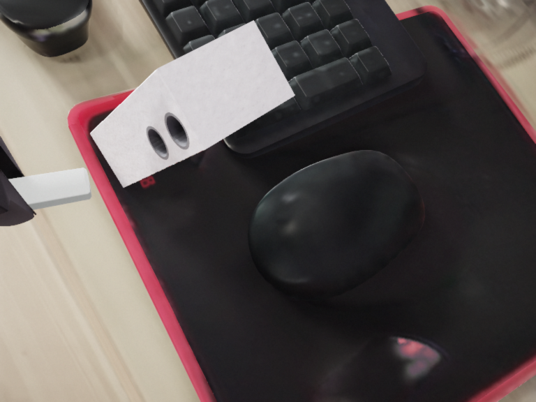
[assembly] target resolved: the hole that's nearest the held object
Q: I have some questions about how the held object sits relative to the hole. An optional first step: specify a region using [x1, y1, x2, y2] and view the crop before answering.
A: [0, 30, 250, 280]
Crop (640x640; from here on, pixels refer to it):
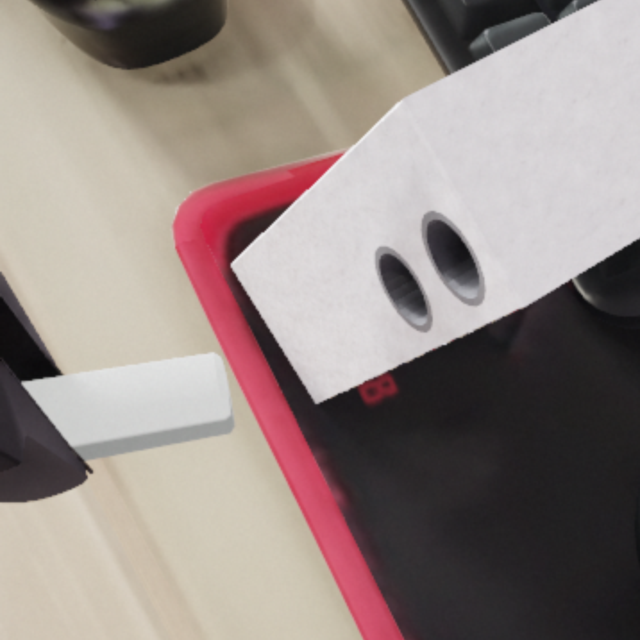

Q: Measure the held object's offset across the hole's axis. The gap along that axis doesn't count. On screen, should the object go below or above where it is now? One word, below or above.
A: above

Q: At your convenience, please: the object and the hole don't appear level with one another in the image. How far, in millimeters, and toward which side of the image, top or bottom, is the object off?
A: Toward the bottom, 1 mm

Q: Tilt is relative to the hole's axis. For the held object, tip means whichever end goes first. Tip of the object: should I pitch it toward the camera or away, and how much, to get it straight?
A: Away, 9°

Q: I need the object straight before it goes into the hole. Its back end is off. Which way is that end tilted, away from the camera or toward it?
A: Away from the camera.

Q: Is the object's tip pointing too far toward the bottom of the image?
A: Yes

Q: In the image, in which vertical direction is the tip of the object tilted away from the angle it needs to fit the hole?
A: Down
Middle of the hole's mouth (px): (452, 259)
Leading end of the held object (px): (232, 391)
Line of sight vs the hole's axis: 67 degrees
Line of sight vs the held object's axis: 85 degrees
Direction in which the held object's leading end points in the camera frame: [0.92, -0.19, 0.35]
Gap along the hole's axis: 33 mm
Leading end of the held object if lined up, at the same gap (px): (230, 386)
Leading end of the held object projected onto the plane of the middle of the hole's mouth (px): (455, 264)
